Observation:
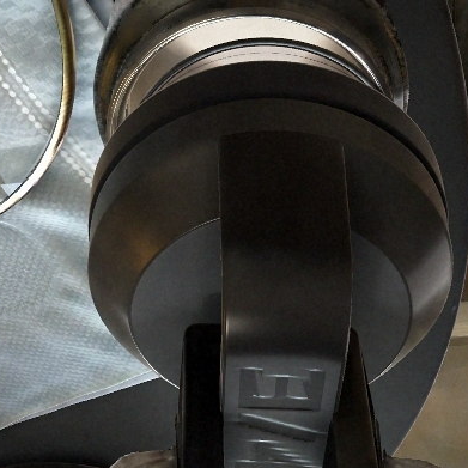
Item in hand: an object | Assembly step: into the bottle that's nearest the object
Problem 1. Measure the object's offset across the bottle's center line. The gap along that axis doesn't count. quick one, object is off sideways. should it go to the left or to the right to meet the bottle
to the left
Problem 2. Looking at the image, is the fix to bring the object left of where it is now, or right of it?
The fix is to bring it left.
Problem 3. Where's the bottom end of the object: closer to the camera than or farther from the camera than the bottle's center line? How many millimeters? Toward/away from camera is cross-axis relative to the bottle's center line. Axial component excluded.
0.4 mm closer
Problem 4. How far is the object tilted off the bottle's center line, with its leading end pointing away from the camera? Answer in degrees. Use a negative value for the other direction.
-1
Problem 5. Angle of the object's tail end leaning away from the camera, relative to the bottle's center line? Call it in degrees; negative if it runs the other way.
1
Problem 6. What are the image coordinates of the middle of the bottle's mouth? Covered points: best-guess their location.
(249, 147)
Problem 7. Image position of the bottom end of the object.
(261, 159)
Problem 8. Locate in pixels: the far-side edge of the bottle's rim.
(252, 250)
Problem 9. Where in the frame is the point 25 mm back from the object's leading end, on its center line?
(264, 224)
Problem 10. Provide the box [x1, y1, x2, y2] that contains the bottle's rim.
[116, 21, 388, 250]
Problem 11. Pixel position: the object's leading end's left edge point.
(127, 163)
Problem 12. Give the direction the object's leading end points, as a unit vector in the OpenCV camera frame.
[0.04, -0.66, 0.75]
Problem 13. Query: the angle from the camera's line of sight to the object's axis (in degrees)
36
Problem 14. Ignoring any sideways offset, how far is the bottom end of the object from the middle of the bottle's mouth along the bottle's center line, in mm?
6.2 mm
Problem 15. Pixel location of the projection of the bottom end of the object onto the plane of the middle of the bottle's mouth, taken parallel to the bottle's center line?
(261, 145)
